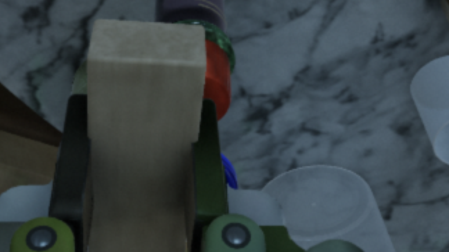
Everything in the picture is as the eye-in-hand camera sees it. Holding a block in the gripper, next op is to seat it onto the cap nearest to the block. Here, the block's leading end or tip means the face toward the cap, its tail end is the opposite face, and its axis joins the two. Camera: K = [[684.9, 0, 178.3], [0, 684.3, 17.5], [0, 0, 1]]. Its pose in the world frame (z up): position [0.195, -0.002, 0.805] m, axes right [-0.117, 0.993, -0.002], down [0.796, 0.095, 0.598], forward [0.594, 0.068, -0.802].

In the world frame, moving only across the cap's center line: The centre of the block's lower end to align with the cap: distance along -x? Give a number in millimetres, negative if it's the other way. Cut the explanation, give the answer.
-7
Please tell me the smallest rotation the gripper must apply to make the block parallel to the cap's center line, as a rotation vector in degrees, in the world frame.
[1, 3, 0]
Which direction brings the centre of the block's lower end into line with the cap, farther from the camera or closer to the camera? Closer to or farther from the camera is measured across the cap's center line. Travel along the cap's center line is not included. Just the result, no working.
Farther
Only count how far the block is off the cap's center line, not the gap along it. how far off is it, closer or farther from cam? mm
closer, 8 mm
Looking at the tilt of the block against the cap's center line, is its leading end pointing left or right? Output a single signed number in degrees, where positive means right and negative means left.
-1
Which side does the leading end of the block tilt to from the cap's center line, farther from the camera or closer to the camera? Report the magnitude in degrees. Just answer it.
Farther, 3 deg
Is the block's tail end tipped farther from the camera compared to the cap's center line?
No
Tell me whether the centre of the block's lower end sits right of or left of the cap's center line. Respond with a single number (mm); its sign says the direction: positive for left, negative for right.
13
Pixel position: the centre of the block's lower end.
[143, 139]
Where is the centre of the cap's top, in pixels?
[191, 102]
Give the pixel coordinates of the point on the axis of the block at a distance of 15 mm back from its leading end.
[141, 184]
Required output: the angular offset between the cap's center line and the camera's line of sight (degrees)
44 deg
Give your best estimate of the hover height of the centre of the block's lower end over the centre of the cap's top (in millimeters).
22 mm
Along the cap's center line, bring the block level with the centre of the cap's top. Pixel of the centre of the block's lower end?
[146, 81]
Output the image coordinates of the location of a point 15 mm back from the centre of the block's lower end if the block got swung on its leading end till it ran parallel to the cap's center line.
[140, 186]
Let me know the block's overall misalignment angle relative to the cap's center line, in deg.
3 deg
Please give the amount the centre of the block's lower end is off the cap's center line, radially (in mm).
15 mm
